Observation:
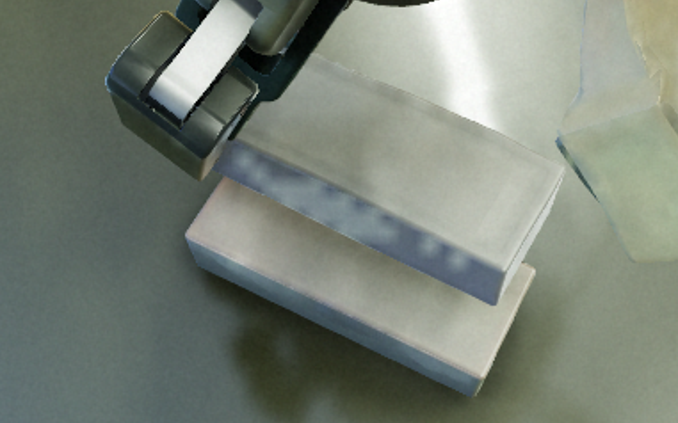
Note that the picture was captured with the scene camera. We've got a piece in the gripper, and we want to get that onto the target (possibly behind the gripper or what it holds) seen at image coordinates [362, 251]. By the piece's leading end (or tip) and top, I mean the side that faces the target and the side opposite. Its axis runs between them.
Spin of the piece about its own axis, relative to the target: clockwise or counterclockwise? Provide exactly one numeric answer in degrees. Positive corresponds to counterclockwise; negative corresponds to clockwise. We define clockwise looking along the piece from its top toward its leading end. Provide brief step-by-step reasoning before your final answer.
Across its leading end, its midline runs from [217, 112] to [523, 258]
Matched to the target, that would run from [213, 118] to [527, 251]
So it's rolled about 3° clockwise
Answer: -3
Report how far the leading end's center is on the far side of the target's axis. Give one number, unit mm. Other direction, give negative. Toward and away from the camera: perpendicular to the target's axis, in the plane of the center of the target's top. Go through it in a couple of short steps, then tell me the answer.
Leading end at [366, 183], target at [362, 251]
Gap along the axis ≈ 11.4 mm
Pushed straight on, it lands at [365, 199]
Its miss has a component of 52.2 px farther from the camera
Scale that way ≈ 2.32 px/mm
Offset = 52.2 / 2.32 = 22.5 mm
Answer: 22.5
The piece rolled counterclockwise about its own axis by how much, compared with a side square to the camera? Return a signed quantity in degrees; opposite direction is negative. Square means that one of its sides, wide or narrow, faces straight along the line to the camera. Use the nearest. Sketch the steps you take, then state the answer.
Across its leading end, its midline runs from [217, 112] to [523, 258]
Square to the camera, that would run from [187, 185] to [539, 180]
So it's rolled about 31° clockwise
Answer: -31
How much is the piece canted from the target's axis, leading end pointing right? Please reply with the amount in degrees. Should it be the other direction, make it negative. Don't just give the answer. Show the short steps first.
Leading end at [366, 183]
20 mm back along its center line: [365, 148]
If it were straight, that would be at [367, 151]
The difference has a component of 2.1 px left
At about 2.89 px/mm, that's 2.1 / 2.89 = 0.7 mm
Its top leans asin(0.7 / 20) = 2° that way, so its leading end points right
Answer: 2
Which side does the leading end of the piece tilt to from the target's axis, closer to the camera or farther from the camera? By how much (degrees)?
4 degrees closer
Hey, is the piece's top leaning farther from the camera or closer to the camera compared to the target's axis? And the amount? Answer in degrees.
4 degrees farther
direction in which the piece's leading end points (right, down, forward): [-0.05, 0.37, 0.93]
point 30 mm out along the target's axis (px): [363, 210]
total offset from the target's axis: 22.5 mm
